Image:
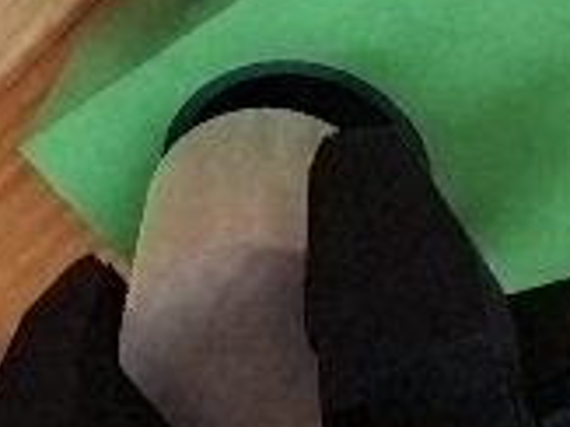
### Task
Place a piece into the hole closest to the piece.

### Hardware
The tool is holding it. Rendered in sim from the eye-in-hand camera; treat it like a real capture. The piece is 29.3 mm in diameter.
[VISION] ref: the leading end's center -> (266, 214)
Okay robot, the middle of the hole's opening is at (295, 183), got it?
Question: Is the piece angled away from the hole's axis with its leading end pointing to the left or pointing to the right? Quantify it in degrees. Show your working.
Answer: Leading end at (266, 214)
30 mm back along its center line: (258, 363)
If it were straight, that would be at (222, 376)
The difference has a component of 31.8 px to the right
At about 9.58 px/mm, that's 31.8 / 9.58 = 3.3 mm
Its rear end leans asin(3.3 / 30) = 6° that way, so its leading end points to the left
=> Left, 6°
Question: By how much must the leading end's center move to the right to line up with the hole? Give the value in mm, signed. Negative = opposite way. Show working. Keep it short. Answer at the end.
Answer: Leading end at (266, 214), hole at (295, 183)
Gap along the axis ≈ 7.5 mm
Pushed straight in, it lands at (275, 181)
Its miss has a component of 19.5 px to the left
Scale that way ≈ 7.9 px/mm
Offset = 19.5 / 7.9 = 2.5 mm
=> 2.5
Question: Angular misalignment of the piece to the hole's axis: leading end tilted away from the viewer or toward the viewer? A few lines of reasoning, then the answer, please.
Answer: Leading end at (266, 214)
30 mm back along its center line: (258, 363)
If it were straight, that would be at (222, 376)
The difference has a component of 20.1 px toward the viewer
At about 7.05 px/mm, that's 20.1 / 7.05 = 2.9 mm
Its rear end leans asin(2.9 / 30) = 6° that way, so its leading end points away from the viewer
=> Away
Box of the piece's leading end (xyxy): [147, 106, 386, 312]
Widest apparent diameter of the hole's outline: 244 px
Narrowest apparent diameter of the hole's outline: 204 px
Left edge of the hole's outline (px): (176, 152)
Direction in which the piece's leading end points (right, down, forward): [0.03, -0.59, 0.80]
